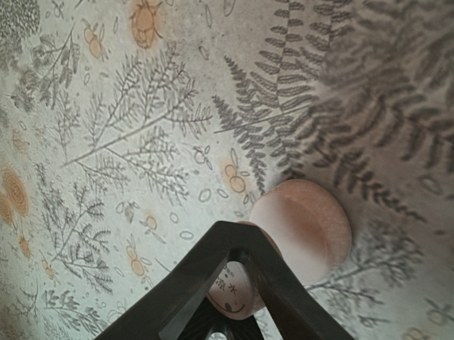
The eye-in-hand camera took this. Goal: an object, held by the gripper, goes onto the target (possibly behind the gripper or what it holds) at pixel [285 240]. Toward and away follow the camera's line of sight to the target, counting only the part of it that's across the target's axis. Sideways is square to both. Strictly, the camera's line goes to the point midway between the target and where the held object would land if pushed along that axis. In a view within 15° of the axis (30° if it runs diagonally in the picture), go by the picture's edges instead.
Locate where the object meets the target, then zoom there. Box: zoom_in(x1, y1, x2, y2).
zoom_in(220, 120, 420, 320)
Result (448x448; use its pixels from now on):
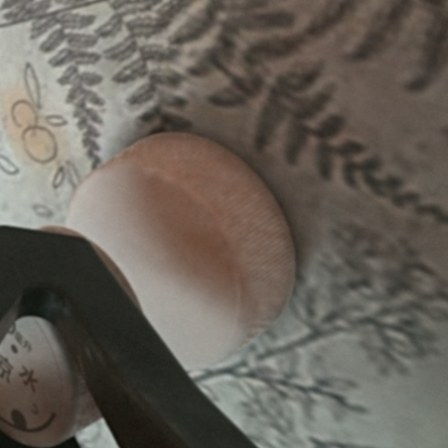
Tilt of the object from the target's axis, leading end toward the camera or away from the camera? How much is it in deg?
Toward, 2 deg
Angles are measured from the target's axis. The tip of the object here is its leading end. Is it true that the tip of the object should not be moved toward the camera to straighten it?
Yes
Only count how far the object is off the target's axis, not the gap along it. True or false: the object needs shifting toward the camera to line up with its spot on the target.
False
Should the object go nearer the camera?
No
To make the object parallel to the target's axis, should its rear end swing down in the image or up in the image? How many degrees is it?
Down, 3 deg
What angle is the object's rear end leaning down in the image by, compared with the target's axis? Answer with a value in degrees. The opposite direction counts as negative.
-3
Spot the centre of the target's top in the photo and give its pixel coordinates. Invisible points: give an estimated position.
[147, 270]
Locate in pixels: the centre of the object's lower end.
[78, 315]
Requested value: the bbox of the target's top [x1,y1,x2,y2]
[62, 164, 244, 373]
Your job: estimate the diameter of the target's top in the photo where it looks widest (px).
229 px
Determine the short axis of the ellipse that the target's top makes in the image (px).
156 px
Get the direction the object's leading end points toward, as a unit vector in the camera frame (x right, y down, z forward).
[0.73, -0.29, 0.62]
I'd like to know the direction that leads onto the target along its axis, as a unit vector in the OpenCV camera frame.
[0.68, -0.32, 0.66]
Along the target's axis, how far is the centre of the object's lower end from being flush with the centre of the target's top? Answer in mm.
24 mm
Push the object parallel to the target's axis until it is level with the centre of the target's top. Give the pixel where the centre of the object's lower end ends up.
[170, 253]
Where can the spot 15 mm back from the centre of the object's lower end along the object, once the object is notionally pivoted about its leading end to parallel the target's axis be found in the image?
[9, 361]
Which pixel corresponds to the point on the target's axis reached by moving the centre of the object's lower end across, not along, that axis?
[55, 332]
